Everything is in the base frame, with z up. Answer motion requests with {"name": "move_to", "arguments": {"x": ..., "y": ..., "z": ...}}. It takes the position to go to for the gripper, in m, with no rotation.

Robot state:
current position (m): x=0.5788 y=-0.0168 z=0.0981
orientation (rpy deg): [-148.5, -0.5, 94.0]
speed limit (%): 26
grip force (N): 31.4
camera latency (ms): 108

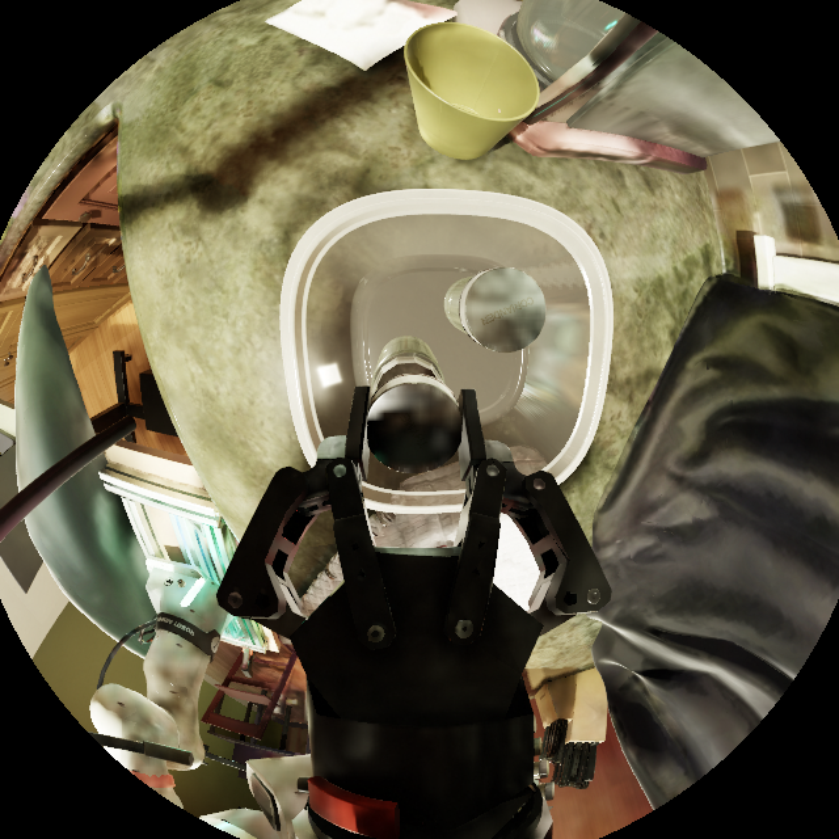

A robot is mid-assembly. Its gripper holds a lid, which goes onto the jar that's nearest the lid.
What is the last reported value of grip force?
31.4 N

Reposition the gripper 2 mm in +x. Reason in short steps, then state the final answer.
Now at x=0.5788 y=-0.0168 z=0.0981
Move by x=0.0020 y=0.0000 z=0.0000
x: 0.5788 + 0.0020 = 0.5808
y: -0.0168 + 0.0000 = -0.0168
z: 0.0981 + 0.0000 = 0.0981
Answer: {"name": "move_to", "arguments": {"x": 0.5808, "y": -0.0168, "z": 0.0981}}
